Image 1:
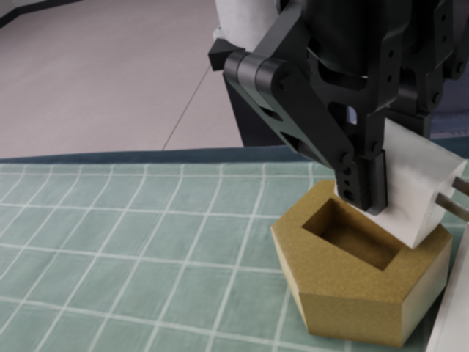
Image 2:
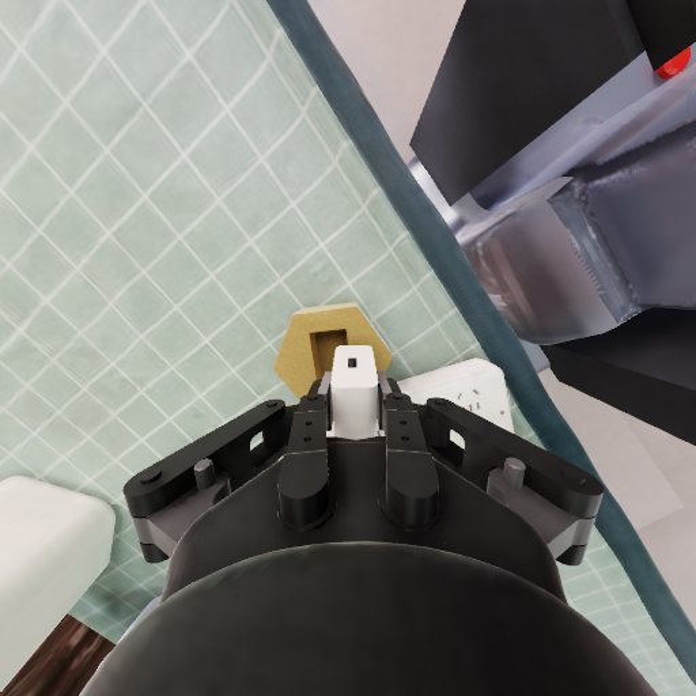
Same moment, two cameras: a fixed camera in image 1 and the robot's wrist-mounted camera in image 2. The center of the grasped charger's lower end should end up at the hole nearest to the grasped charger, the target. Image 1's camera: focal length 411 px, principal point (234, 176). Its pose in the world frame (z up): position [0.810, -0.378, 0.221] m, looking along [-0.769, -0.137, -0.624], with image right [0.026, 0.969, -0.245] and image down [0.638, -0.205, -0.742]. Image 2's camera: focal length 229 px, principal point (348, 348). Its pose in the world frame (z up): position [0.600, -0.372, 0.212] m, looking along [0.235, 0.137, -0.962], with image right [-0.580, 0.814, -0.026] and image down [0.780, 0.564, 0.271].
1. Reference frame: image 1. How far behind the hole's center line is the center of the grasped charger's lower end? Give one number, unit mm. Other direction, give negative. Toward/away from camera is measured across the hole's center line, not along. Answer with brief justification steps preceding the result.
Image 1: leading end at (384, 209), hole at (354, 230)
Image 2: leading end at (354, 374), hole at (331, 363)
Let g be the gap along the axis, d the offset away from image 1's camera, and s the offset to the right in image 1
s ≈ 16.5 mm
In image 1 it looks 10.3 mm out along the axis: 0.65 g + 0.76 d - 0.04 s = 10.3
In image 2 it looks 3.6 mm out along the axis: 0.35 g - 0.79 d + 0.51 s = 3.6
Solving: g = 6.4 mm, d = 8.9 mm
Final answer: 8.9

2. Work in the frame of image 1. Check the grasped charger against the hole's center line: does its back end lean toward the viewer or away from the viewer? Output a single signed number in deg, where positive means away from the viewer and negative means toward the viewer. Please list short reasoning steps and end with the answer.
Leading end at (384, 209)
50 mm back along its center line: (401, 143)
If it were straight, that would be at (382, 135)
The difference has a component of 8.0 px toward the viewer
At about 1.34 px/mm, that's 8.0 / 1.34 = 6.0 mm
Its back end leans asin(6.0 / 50) = 7° that way, so its leading end points away from the viewer
Final answer: -7

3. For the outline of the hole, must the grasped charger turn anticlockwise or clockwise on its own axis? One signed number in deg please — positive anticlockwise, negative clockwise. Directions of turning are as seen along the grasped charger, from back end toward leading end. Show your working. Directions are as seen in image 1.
Across its leading end, its midline runs from (348, 185) to (425, 237)
Matched to the hole, that would run from (346, 187) to (428, 234)
So it's rolled about 5° clockwise
Final answer: 5

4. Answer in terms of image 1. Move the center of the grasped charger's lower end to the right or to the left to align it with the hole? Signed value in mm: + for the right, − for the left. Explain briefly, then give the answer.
Leading end at (384, 209), hole at (354, 230)
Gap along the axis ≈ 6.5 mm
Pushed straight in, it lands at (384, 218)
Its miss has a component of 31.6 px to the right
Scale that way ≈ 1.92 px/mm
Offset = 31.6 / 1.92 = 16.5 mm
Final answer: -16.5

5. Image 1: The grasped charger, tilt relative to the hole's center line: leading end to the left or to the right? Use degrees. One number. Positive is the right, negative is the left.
-9

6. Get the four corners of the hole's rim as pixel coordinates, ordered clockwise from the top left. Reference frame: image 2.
(308, 332), (346, 328), (353, 391), (318, 394)

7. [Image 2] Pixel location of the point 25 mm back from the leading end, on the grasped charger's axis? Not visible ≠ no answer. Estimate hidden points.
(354, 395)

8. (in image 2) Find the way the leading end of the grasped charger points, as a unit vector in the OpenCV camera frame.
[0.02, -0.45, 0.89]

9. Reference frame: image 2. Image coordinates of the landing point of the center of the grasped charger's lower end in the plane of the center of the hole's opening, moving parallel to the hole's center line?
(354, 371)

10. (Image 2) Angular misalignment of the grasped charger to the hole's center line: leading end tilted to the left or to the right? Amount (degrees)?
2° left

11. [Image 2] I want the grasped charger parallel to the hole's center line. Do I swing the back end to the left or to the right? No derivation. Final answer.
Left

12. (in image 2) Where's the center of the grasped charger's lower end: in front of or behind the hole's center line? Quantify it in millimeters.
4.2 mm behind

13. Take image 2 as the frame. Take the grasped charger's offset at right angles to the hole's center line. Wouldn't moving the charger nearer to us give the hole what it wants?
Yes
